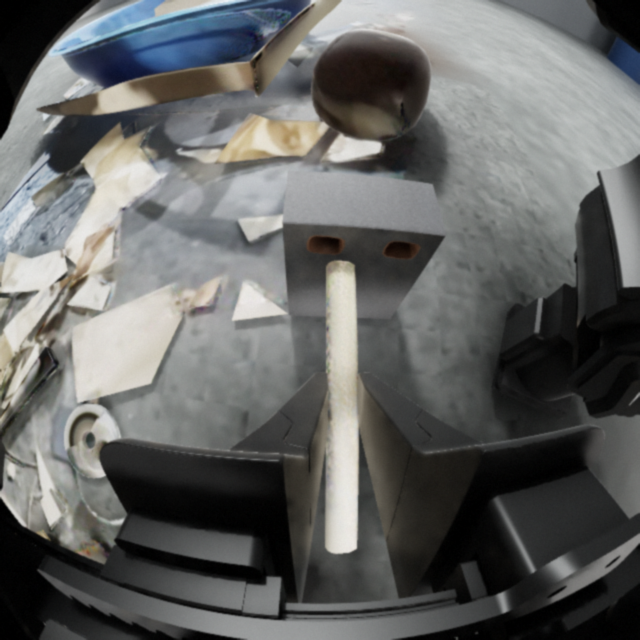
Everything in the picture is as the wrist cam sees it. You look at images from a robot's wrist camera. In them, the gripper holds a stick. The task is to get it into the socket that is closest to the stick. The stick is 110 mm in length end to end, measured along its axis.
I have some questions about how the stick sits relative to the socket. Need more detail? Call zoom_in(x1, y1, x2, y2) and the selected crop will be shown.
zoom_in(260, 200, 440, 380)
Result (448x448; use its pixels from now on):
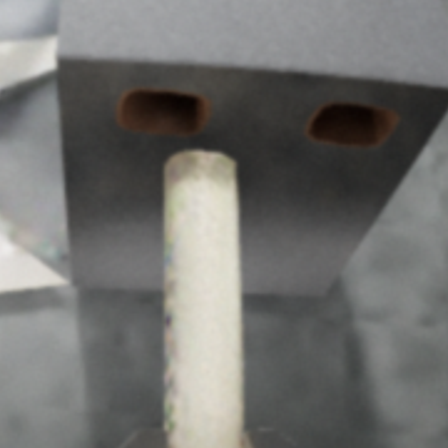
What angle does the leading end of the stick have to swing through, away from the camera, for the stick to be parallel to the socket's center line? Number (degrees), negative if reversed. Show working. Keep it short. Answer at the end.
Leading end at (199, 160)
30 mm back along its center line: (202, 343)
If it were straight, that would be at (201, 337)
The difference has a component of 6.8 px away from the camera
At about 2.22 px/mm, that's 6.8 / 2.22 = 3.1 mm
Its rear end leans asin(3.1 / 30) = 6° that way, so its leading end points towards the camera
So: 6
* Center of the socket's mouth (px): (163, 112)
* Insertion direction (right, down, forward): [0.01, -0.93, 0.37]
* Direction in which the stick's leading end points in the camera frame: [0.00, -0.96, 0.28]
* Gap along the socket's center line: 8.1 mm
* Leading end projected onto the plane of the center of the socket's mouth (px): (198, 119)
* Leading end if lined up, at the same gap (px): (162, 154)
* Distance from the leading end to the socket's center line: 6.1 mm
